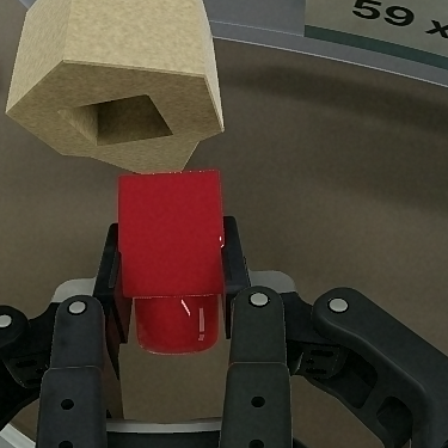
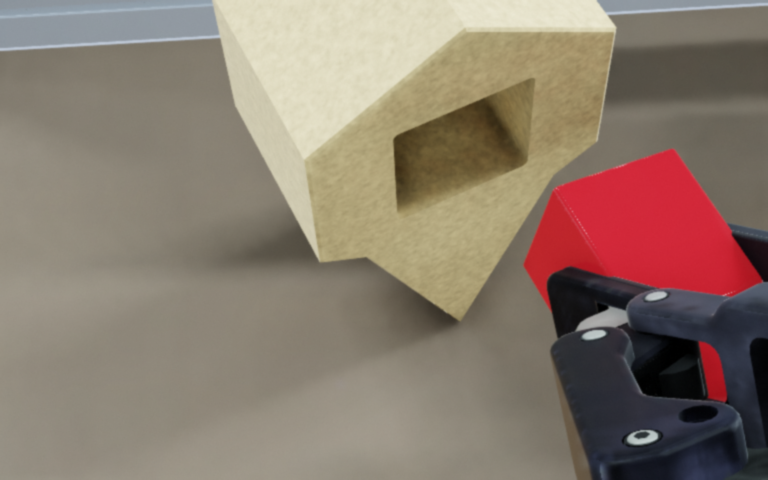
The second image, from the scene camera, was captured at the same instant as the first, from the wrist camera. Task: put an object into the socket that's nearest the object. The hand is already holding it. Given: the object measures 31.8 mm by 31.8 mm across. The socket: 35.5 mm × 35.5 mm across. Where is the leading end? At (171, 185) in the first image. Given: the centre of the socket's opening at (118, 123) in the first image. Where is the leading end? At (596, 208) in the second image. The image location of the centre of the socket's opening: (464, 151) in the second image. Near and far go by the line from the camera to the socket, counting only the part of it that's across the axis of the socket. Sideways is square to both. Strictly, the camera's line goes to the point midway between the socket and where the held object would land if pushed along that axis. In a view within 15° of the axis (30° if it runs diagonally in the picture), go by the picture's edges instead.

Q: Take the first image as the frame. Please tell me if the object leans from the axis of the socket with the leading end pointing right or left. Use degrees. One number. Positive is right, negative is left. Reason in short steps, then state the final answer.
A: Leading end at (171, 185)
50 mm back along its center line: (177, 330)
If it were straight, that would be at (178, 330)
The difference has a component of 0.7 px left
At about 3.08 px/mm, that's 0.7 / 3.08 = 0.2 mm
Its tail end leans asin(0.2 / 50) = 0° that way
Final answer: 0
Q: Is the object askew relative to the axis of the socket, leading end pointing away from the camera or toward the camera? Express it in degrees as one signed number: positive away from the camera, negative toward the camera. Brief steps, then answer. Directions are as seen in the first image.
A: If it were straight, the object would be seen about 73° from end-on
It's seen about 75° from end-on
Its tail end leans 75 - 73 = 2° away from the camera, so its leading end points toward the camera
Final answer: -2
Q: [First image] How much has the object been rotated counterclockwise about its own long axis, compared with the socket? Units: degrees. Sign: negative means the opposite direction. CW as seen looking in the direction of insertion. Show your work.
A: Across its leading end, its midline runs from (127, 187) to (217, 182)
Matched to the socket, that would run from (129, 189) to (216, 180)
So it's rolled about 10° clockwise
Final answer: -10
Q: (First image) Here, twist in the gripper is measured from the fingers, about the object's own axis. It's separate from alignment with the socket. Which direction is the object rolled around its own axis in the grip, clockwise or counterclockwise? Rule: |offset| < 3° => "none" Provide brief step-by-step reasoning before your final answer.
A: Across its leading end, its midline runs from (127, 187) to (217, 182)
Square in the fingers, that would run from (127, 187) to (217, 182)
So it's rolled about 0°
Final answer: none
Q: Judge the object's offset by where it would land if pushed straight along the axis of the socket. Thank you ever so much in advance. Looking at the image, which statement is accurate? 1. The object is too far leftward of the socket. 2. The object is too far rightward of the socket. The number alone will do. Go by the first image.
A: 2
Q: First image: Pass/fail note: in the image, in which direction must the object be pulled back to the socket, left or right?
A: Left
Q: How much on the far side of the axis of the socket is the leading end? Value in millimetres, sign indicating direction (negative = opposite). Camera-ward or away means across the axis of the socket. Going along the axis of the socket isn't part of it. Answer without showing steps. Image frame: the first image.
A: -4.8
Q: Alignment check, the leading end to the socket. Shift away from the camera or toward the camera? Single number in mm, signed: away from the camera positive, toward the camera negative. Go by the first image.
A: 4.8
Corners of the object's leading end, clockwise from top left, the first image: (117, 174), (219, 169), (215, 193), (134, 198)
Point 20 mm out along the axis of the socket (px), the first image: (117, 172)
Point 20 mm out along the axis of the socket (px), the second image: (505, 216)
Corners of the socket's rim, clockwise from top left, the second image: (392, 136), (535, 75), (527, 163), (397, 220)
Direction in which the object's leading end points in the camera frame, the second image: [-0.43, -0.78, 0.45]
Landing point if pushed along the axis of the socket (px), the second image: (538, 122)
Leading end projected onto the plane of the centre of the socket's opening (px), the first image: (168, 117)
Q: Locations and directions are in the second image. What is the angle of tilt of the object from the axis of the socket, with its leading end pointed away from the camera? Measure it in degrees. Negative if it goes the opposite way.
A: -1
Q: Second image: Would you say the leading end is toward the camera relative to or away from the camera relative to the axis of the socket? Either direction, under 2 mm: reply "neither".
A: Away
